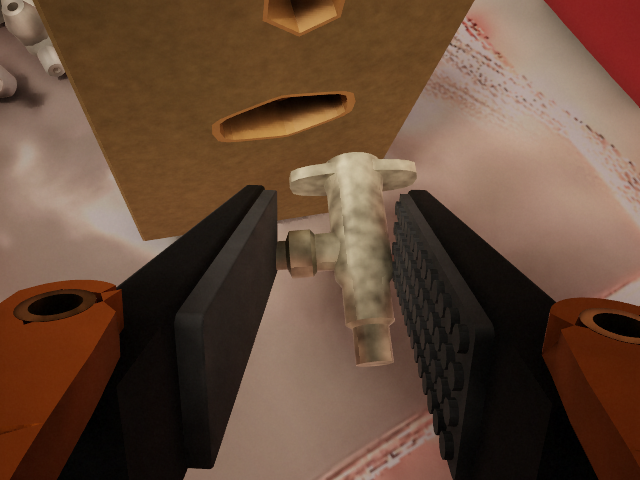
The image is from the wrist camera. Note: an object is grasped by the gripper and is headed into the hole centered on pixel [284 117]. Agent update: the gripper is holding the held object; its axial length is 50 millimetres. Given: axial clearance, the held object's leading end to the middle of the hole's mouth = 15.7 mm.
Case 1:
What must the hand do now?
Swing the object's back end 9° right and 4° farther from the camera, pivoting on its leading end. Shift the object 13.1 mm left and 6.9 mm closer to the camera. Then push it straight in.

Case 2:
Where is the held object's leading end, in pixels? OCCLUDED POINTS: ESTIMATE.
[351, 168]

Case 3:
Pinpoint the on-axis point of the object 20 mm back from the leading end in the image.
[360, 239]

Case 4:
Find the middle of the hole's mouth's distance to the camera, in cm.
12.5 cm

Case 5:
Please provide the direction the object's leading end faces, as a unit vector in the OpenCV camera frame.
[-0.08, -0.92, 0.37]

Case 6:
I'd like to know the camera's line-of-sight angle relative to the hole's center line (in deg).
56

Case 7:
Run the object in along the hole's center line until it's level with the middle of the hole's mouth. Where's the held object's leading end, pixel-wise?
[336, 117]

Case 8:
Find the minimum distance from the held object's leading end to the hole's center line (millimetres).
14.8
